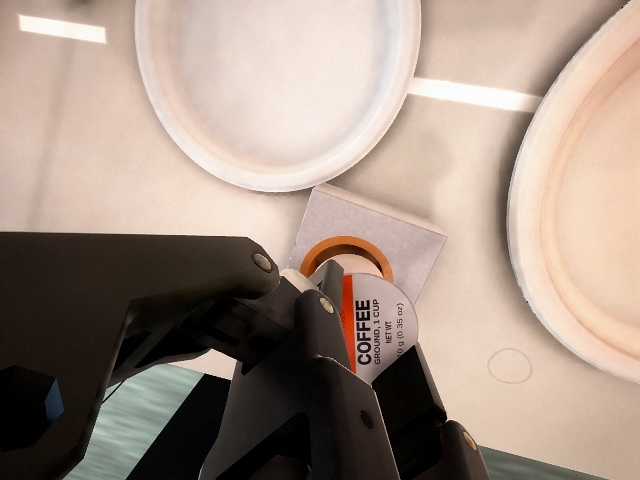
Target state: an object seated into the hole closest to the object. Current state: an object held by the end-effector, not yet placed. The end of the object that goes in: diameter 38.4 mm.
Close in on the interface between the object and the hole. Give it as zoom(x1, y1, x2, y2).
zoom(260, 190, 460, 390)
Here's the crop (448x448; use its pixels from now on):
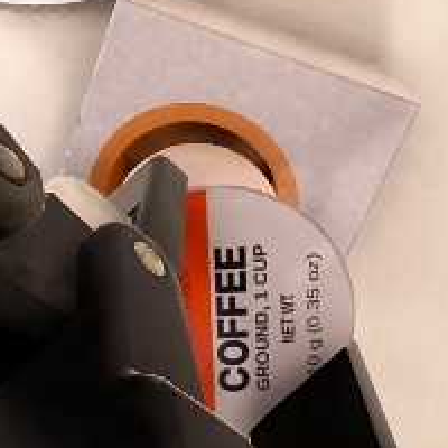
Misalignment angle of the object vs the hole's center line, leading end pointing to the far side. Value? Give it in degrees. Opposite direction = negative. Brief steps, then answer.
Leading end at [194, 223]
30 mm back along its center line: [206, 280]
If it were straight, that would be at [183, 291]
The difference has a component of 14.7 px to the near side
At about 4.8 px/mm, that's 14.7 / 4.8 = 3.1 mm
Its back end leans asin(3.1 / 30) = 6° that way, so its leading end points to the far side
Answer: 6
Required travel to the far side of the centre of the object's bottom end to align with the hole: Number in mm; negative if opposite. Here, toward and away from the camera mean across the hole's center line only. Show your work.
Leading end at [194, 223], hole at [190, 204]
Gap along the axis ≈ 10.9 mm
Pushed straight in, it lands at [197, 204]
Its miss has a component of 1.5 px to the near side
Scale that way ≈ 3.79 px/mm
Offset = 1.5 / 3.79 = 0.4 mm
Answer: 0.4
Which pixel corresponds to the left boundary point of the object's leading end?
[111, 211]
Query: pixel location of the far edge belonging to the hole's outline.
[177, 281]
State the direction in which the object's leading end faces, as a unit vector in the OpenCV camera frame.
[0.02, -0.19, 0.98]
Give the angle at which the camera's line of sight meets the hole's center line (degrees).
24
